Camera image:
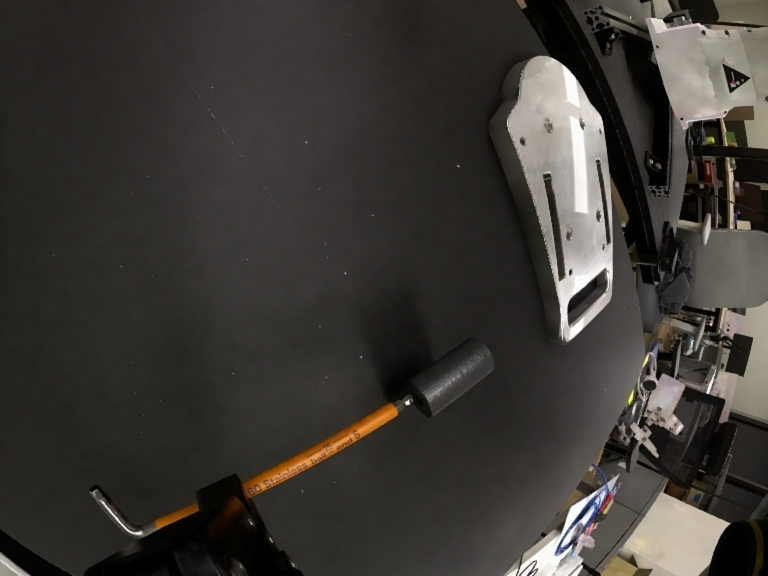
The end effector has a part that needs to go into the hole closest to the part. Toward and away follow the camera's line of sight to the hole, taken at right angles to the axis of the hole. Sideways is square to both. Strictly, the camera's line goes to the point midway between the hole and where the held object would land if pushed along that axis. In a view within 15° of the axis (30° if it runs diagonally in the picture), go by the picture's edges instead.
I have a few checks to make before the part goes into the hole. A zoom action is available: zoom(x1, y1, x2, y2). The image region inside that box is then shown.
zoom(340, 350, 440, 450)
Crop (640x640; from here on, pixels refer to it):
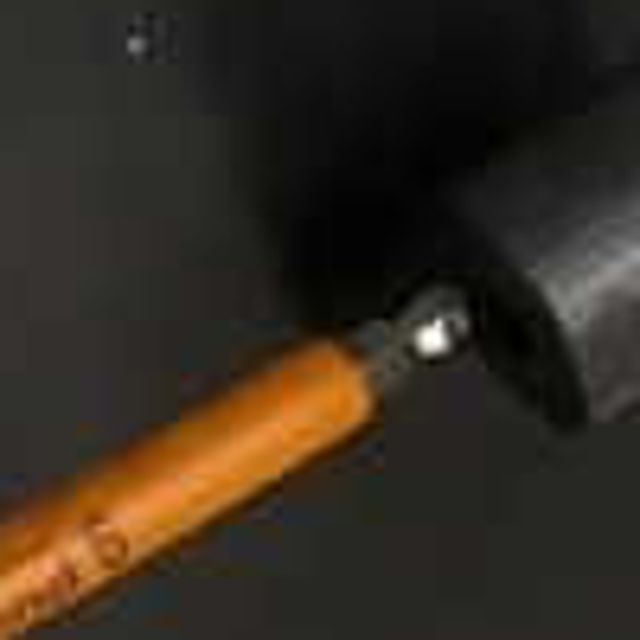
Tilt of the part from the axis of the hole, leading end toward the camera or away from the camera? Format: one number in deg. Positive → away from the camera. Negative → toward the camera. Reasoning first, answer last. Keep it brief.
If it were straight, the part would be seen about 75° from end-on
It's seen about 65° from end-on
Its tail end leans 75 - 65 = 10° toward the camera, so its leading end points away from the camera
Answer: 10
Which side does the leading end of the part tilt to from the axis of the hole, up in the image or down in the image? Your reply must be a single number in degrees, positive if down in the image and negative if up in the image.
1
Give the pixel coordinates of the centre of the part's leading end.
(455, 305)
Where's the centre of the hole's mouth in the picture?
(499, 318)
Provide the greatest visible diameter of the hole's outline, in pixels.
105
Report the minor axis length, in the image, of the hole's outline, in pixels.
30
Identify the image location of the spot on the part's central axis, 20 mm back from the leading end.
(257, 430)
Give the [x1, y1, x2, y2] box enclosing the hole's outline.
[467, 274, 532, 361]
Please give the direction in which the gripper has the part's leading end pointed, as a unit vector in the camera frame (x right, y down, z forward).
[0.80, -0.34, 0.50]
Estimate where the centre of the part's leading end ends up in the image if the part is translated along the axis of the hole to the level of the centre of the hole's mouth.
(482, 287)
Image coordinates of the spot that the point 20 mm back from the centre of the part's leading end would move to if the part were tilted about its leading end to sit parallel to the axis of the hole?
(251, 439)
